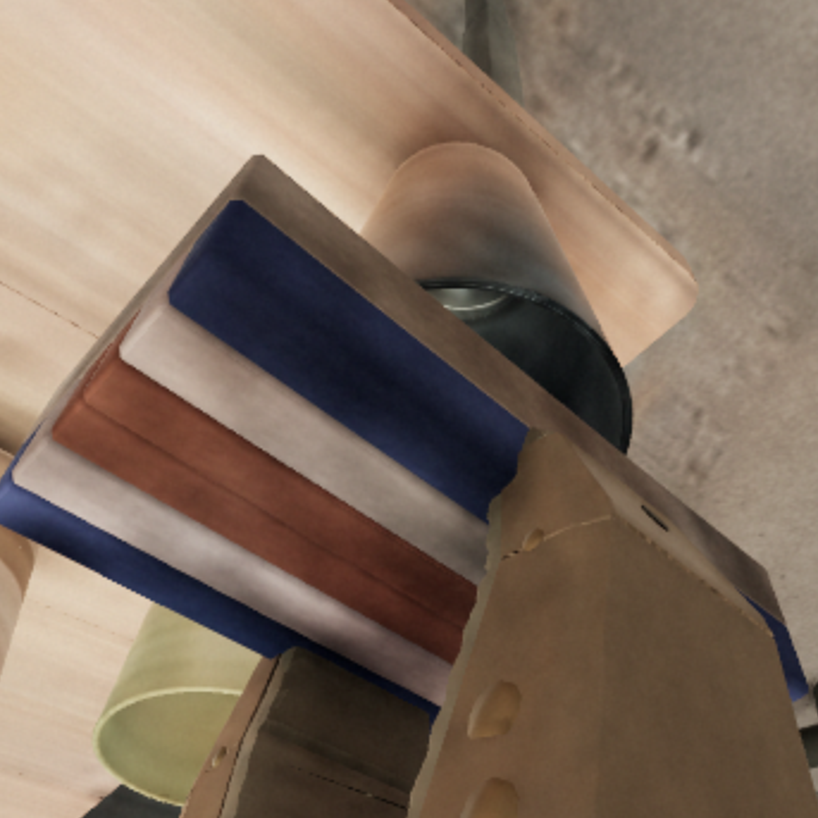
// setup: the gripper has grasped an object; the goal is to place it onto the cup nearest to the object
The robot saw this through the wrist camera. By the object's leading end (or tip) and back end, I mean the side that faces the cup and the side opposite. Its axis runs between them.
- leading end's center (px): [450, 487]
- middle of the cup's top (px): [458, 437]
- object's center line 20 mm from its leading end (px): [448, 568]
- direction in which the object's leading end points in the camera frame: [-0.03, -0.62, 0.78]
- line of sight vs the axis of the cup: 41°
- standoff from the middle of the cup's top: 21.0 mm
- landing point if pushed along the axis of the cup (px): [450, 415]
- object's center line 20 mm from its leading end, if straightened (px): [449, 569]

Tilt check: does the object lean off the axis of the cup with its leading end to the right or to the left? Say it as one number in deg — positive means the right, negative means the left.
1

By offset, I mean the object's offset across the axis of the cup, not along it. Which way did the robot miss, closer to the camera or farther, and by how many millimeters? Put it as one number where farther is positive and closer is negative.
-5.9 mm

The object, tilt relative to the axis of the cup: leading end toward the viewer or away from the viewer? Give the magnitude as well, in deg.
1° away
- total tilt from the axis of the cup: 1°
